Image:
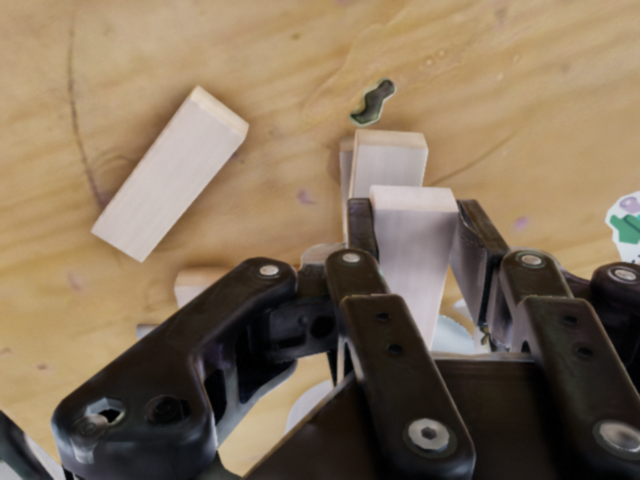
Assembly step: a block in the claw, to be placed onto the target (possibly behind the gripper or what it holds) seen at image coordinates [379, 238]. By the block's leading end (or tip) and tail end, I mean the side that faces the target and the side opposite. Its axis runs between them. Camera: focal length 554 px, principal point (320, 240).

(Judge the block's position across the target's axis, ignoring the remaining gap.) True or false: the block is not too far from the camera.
False
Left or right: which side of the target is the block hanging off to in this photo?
right
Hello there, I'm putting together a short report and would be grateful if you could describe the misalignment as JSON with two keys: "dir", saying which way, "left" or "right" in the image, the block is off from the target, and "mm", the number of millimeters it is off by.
{"dir": "right", "mm": 3.8}
